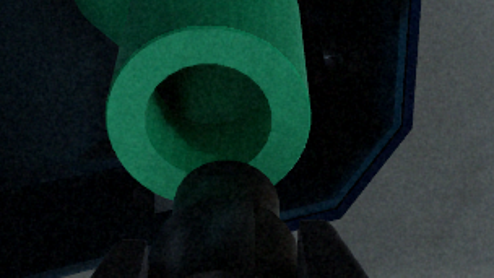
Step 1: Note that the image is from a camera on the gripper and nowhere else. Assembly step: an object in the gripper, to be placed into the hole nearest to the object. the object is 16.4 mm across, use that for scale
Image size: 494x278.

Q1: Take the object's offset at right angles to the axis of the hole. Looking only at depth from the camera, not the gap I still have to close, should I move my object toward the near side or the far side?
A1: Toward the far side.
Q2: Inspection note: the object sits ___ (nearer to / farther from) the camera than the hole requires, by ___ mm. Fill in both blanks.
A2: Nearer to, 2.5 mm
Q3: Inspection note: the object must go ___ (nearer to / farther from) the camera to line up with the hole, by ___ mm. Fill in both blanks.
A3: Farther from, 2.5 mm
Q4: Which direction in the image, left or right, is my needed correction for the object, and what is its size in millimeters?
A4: Left, 2.8 mm
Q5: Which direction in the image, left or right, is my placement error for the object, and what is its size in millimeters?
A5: Right, 2.8 mm
